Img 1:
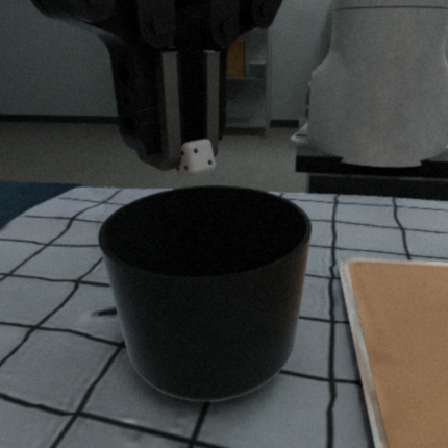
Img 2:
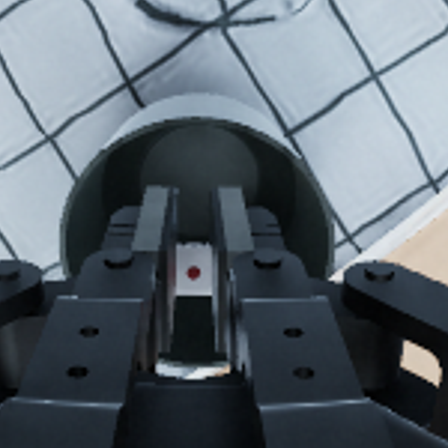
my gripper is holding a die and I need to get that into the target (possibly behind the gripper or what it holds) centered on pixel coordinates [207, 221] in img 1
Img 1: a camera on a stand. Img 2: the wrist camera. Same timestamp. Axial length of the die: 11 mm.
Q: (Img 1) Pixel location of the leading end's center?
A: [196, 173]
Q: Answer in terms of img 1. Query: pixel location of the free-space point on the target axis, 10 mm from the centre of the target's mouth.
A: [206, 196]
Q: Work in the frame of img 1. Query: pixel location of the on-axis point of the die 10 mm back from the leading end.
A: [190, 145]
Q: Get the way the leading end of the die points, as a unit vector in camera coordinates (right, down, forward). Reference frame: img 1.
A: [0.18, 0.96, 0.24]
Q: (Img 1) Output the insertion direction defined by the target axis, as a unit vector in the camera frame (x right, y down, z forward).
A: [-0.01, 0.91, 0.42]
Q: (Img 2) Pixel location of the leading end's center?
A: [194, 265]
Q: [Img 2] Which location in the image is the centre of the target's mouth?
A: [196, 252]
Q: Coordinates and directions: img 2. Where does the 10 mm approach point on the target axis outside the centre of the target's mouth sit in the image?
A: [196, 268]
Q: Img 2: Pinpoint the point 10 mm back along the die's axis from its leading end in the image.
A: [193, 272]
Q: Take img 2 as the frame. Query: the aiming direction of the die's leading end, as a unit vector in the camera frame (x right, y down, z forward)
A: [-0.01, 0.13, 0.99]
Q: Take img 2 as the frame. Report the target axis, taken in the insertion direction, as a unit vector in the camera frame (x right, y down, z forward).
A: [0.00, -0.13, 0.99]
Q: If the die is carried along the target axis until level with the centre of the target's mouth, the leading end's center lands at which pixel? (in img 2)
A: [195, 237]
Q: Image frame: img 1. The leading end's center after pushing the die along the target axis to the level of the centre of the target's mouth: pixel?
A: [199, 218]
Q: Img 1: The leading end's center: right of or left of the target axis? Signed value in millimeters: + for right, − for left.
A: -3.0
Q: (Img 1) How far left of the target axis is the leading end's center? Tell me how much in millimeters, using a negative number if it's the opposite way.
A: 3.0
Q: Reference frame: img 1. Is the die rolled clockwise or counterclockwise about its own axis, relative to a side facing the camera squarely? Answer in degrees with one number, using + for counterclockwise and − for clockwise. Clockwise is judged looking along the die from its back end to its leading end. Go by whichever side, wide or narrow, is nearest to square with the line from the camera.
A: 36
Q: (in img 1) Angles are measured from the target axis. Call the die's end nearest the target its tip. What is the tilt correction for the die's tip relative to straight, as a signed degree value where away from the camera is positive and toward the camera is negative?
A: +12°
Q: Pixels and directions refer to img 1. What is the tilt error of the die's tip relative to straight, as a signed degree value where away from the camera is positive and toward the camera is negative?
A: -12°
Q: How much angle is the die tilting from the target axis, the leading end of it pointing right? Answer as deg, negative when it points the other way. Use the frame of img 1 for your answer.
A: 9
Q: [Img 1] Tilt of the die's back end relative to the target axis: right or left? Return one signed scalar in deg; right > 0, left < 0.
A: -9
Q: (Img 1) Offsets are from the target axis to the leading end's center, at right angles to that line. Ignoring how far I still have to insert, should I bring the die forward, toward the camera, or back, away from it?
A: I should bring it forward.
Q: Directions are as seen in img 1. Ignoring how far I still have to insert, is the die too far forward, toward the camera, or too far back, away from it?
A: It's too far back.
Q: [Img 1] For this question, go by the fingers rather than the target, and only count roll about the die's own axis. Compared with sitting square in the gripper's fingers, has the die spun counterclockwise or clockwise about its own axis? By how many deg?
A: 0°
